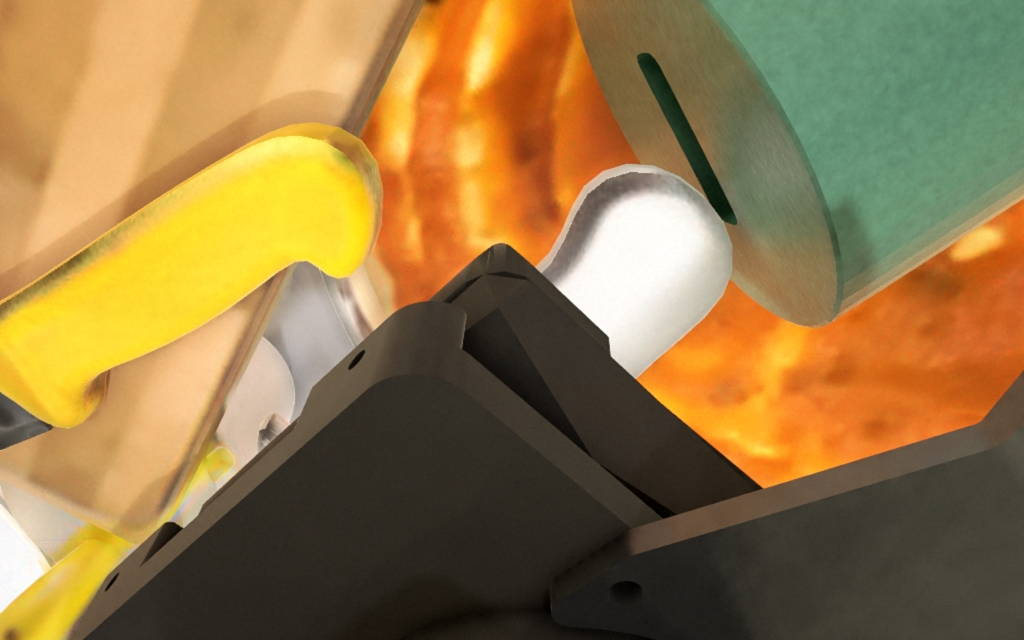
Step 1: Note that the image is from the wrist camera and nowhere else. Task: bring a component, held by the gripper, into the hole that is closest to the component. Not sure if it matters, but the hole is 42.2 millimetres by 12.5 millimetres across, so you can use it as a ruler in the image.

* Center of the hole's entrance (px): (688, 141)
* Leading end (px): (709, 202)
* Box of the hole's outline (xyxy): [637, 52, 737, 225]
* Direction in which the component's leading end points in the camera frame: [0.74, -0.62, -0.26]
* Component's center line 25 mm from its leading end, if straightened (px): (612, 265)
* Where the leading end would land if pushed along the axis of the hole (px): (719, 196)
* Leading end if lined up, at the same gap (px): (677, 148)

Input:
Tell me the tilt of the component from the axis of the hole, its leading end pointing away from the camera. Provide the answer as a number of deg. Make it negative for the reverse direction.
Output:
-15

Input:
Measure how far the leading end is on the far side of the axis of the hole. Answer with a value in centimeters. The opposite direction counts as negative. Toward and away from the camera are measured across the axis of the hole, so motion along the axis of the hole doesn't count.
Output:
0.17

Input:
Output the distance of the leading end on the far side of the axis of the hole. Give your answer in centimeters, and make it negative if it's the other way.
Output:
0.17

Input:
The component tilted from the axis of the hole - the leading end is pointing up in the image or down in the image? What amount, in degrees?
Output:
Up, 7 degrees

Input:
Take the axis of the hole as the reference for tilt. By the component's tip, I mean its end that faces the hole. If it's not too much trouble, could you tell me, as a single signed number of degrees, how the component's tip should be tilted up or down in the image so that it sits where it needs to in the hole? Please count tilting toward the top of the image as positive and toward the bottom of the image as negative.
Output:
-7°

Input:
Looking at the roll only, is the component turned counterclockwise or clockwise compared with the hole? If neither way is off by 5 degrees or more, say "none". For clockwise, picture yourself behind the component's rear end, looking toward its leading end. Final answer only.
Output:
none

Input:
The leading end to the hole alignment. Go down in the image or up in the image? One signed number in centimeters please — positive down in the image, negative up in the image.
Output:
-1.35

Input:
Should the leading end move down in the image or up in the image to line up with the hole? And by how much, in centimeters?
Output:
Up, 1.35 cm
